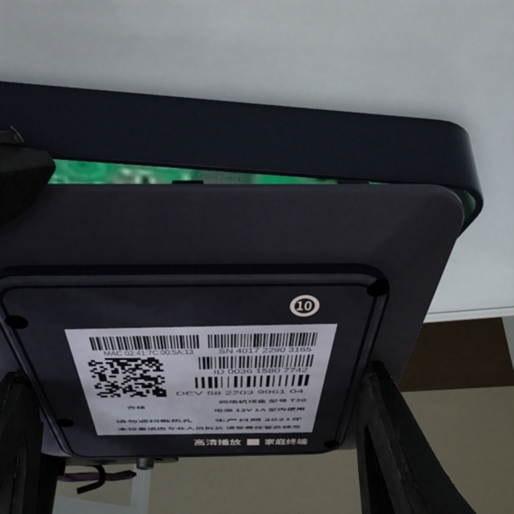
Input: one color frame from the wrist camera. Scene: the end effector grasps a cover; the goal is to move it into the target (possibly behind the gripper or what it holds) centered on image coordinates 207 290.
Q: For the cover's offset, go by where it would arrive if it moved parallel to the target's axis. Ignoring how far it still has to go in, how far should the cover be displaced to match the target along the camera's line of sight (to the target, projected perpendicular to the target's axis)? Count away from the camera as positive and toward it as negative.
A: +1.5 mm
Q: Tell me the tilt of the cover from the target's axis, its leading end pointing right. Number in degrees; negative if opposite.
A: 0
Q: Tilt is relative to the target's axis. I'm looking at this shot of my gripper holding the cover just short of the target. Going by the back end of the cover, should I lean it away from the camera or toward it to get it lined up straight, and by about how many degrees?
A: Away from the camera, 16°
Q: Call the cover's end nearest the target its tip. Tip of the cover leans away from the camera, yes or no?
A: Yes
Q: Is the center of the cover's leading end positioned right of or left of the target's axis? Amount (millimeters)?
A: left, 1.2 mm
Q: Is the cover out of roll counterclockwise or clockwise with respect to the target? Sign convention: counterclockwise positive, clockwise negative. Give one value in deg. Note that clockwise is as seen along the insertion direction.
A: 5
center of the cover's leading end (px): [200, 343]
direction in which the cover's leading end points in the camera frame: [-0.04, -0.72, 0.70]
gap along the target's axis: 15.7 mm
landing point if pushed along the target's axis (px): [202, 287]
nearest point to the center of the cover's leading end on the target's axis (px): [205, 345]
